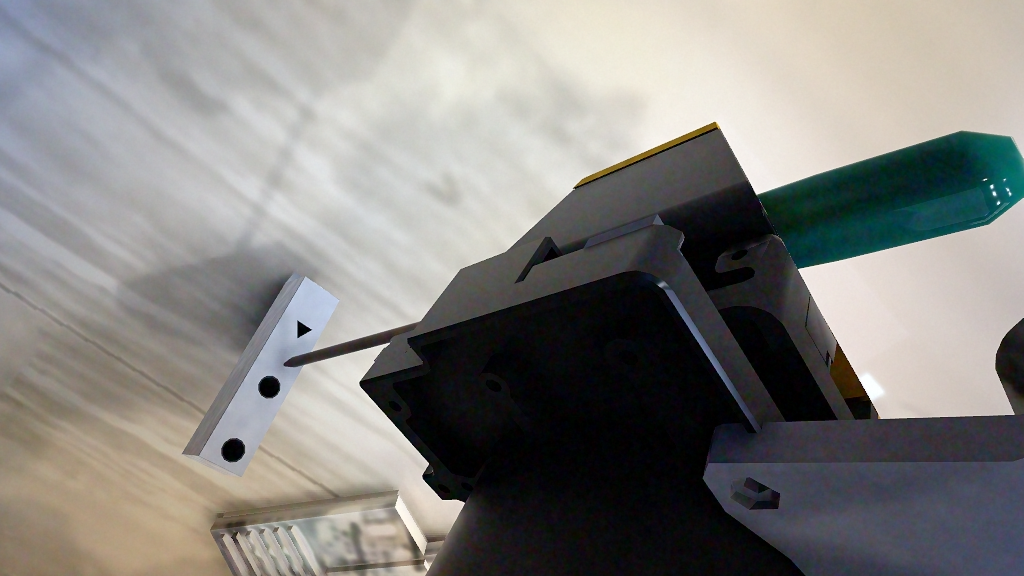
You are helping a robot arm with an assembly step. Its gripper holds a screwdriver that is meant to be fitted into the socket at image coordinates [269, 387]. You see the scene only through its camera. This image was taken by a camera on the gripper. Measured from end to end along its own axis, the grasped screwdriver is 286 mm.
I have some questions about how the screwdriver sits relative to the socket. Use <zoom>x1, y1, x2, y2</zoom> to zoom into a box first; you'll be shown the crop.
<zoom>230, 310, 340, 420</zoom>
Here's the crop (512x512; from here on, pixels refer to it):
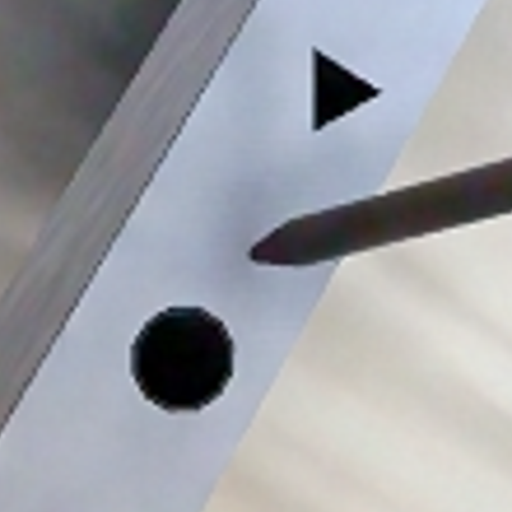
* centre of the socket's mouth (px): (183, 358)
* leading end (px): (252, 255)
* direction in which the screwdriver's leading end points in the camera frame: [-0.72, 0.21, 0.66]
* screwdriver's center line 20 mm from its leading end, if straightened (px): (338, 241)
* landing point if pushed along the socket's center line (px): (248, 255)
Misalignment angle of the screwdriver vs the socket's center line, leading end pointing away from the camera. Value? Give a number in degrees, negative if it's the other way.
-6
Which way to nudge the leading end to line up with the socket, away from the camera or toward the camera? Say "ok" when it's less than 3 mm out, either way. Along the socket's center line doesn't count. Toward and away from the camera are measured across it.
toward
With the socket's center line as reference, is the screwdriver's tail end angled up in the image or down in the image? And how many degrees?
3° up
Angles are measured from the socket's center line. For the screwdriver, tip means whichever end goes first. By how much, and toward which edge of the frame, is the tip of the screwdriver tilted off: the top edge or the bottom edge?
3° toward the bottom edge
